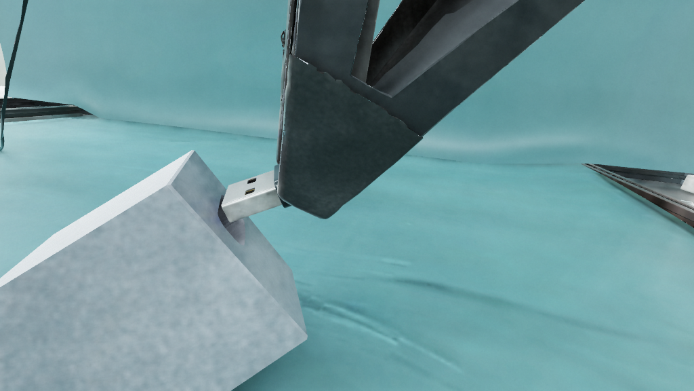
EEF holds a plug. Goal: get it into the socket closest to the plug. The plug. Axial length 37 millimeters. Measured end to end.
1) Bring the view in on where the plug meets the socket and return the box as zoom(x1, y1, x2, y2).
zoom(140, 130, 300, 290)
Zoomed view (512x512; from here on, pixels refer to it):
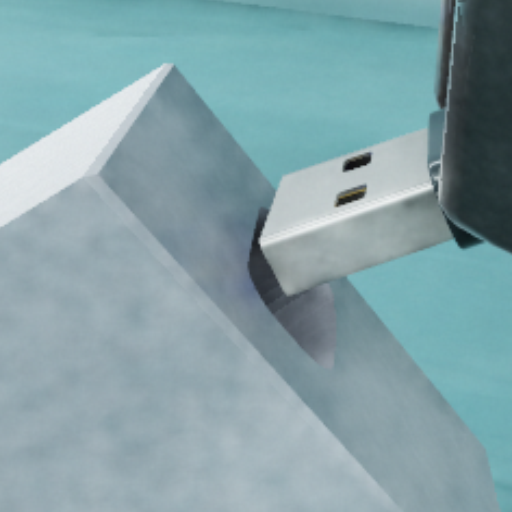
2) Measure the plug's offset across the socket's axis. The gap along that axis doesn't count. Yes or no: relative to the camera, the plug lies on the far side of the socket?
No
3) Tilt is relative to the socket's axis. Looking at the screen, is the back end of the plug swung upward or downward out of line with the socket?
downward
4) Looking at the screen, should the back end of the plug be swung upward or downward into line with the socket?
upward
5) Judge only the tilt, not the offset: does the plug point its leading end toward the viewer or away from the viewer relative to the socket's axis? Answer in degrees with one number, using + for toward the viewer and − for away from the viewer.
-2
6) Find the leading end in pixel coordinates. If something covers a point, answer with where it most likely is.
[285, 232]
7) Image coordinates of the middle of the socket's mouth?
[295, 284]
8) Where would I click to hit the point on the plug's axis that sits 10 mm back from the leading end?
[419, 187]
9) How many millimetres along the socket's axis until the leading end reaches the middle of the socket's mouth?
3 mm
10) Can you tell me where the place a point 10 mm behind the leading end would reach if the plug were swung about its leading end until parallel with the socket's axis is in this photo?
[405, 157]
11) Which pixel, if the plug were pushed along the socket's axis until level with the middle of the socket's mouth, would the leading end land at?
[250, 254]
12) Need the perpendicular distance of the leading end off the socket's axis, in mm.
6 mm
